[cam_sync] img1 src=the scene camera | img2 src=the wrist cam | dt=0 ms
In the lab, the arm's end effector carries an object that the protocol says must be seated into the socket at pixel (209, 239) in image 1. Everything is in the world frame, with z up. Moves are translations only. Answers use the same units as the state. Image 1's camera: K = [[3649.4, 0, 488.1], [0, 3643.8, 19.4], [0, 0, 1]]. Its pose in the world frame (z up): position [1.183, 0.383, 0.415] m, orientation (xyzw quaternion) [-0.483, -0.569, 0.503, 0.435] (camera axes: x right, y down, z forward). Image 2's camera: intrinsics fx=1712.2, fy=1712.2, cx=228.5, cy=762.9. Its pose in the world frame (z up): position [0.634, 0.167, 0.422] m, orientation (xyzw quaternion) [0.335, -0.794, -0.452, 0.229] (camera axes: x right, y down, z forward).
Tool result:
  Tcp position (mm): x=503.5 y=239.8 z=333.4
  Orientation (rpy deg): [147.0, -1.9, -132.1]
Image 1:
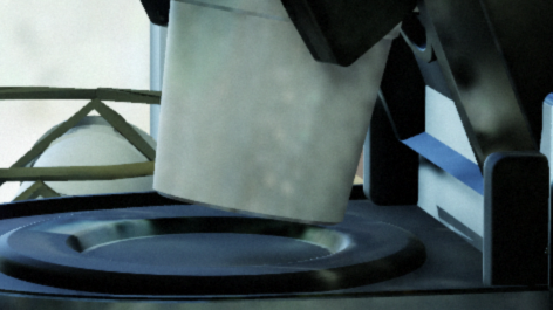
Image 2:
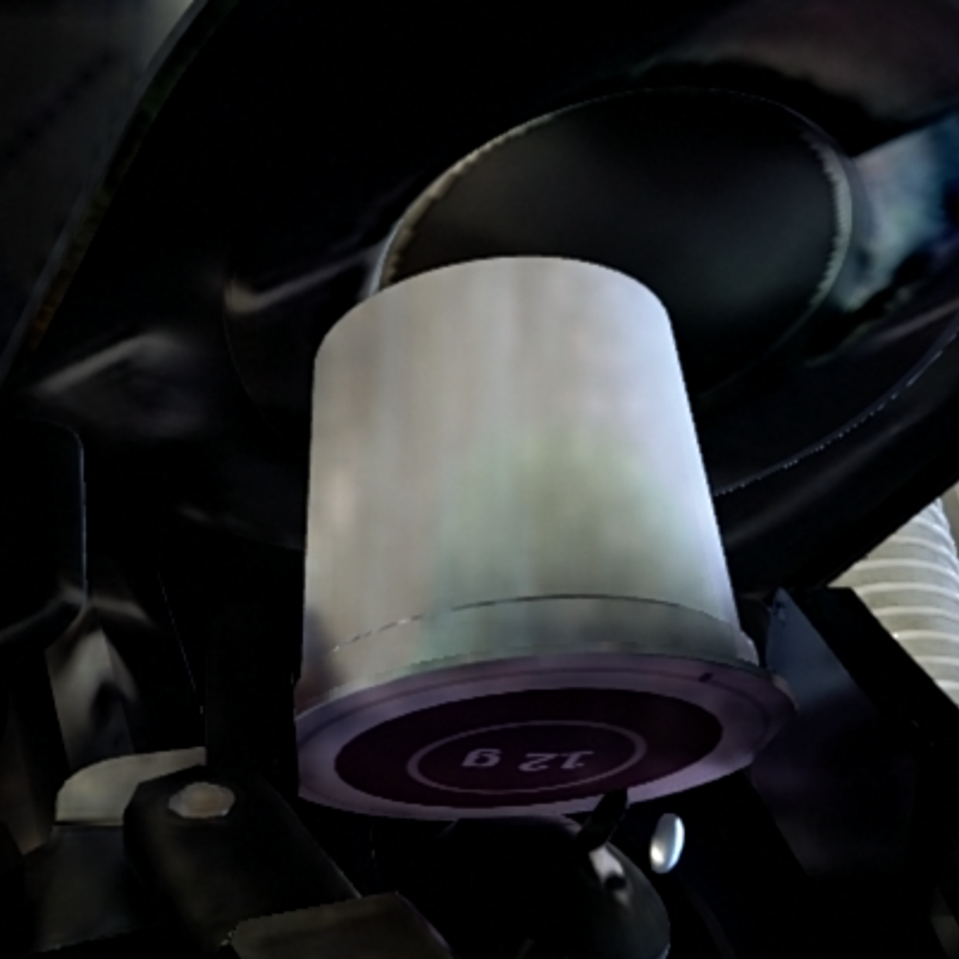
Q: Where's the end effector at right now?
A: x=503.5 y=239.8 z=333.4
